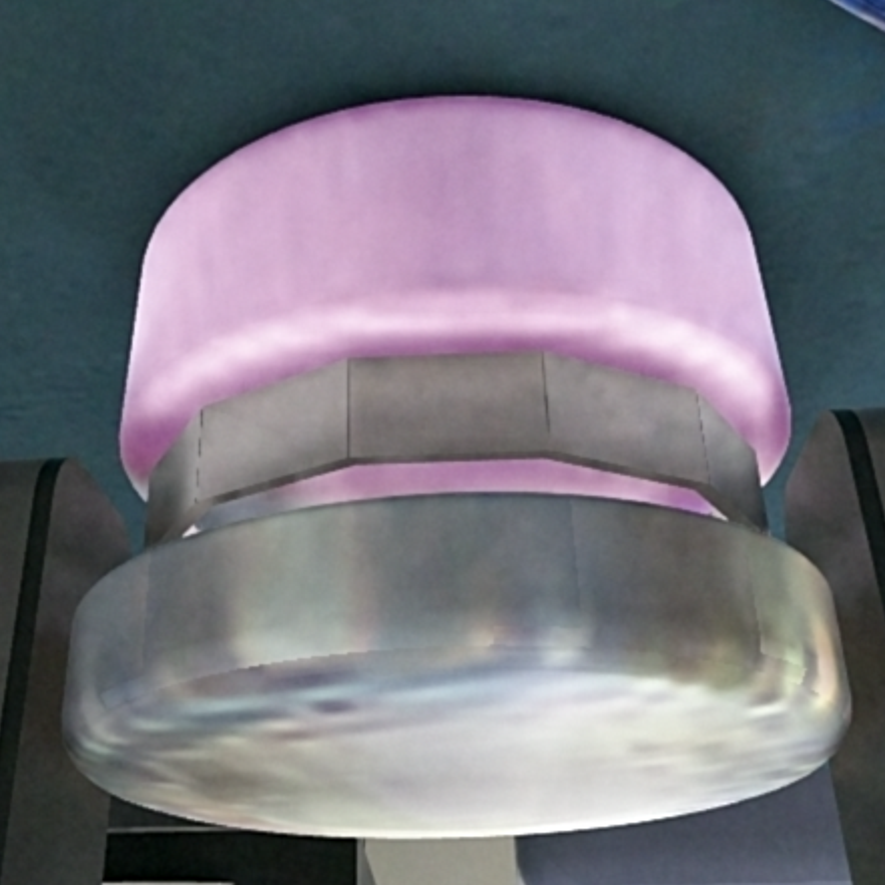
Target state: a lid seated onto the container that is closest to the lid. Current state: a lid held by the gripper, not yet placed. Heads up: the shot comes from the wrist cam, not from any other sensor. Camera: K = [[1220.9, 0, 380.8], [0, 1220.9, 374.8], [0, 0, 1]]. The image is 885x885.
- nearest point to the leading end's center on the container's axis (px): (456, 660)
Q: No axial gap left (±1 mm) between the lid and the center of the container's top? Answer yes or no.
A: no
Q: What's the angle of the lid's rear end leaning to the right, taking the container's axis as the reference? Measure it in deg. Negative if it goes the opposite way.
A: 1
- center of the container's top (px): (453, 577)
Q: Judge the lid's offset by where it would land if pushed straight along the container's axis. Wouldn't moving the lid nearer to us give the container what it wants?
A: No
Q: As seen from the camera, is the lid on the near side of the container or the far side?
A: near
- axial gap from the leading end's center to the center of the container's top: 7.4 mm
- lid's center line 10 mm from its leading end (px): (456, 766)
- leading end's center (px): (449, 640)
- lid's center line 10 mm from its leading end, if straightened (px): (454, 766)
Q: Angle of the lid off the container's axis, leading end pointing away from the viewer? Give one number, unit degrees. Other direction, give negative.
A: 1
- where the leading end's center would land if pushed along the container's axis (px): (446, 554)
